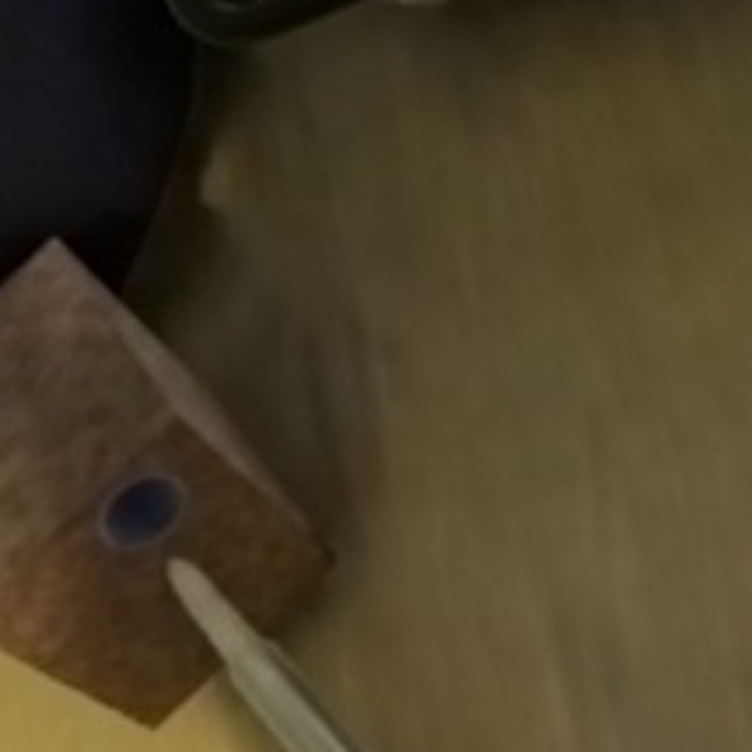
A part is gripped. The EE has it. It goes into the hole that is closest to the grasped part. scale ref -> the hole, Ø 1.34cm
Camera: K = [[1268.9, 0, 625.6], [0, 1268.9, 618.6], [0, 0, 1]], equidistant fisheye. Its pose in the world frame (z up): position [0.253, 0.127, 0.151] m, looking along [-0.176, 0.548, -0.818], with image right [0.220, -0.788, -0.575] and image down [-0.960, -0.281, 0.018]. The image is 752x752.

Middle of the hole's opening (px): (143, 512)
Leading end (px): (171, 562)
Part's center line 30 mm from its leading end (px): (287, 701)
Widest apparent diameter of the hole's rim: 86 px
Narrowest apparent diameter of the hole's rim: 57 px
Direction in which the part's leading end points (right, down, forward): [-0.68, -0.63, 0.37]
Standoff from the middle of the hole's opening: 15.9 mm
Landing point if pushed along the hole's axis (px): (128, 494)

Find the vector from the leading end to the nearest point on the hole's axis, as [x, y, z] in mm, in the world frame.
[-2.9, 1.4, -4.2]

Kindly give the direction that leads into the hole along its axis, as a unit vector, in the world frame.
[0.43, 0.90, 0.00]

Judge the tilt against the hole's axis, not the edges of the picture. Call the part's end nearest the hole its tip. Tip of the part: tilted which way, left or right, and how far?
5° to the left

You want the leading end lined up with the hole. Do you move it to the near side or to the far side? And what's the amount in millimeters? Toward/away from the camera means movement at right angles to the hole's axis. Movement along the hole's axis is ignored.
Far side, 5.3 mm

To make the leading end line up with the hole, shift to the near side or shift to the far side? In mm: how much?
Far side, 5.3 mm
